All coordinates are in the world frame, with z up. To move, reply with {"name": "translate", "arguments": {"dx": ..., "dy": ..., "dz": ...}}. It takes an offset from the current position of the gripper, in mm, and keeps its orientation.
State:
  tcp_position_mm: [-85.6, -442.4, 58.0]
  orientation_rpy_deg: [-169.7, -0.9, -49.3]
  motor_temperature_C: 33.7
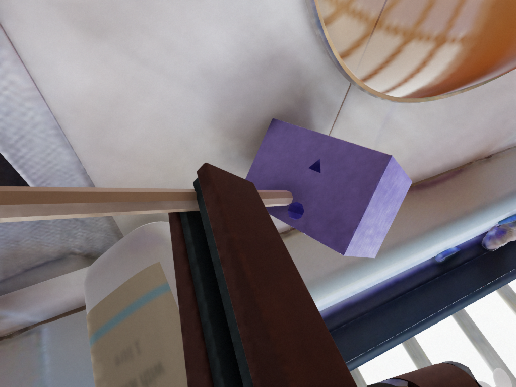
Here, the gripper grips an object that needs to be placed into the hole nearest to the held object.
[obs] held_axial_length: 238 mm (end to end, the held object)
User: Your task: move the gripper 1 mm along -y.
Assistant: {"name": "translate", "arguments": {"dx": 0.0, "dy": -1.0, "dz": 0.0}}
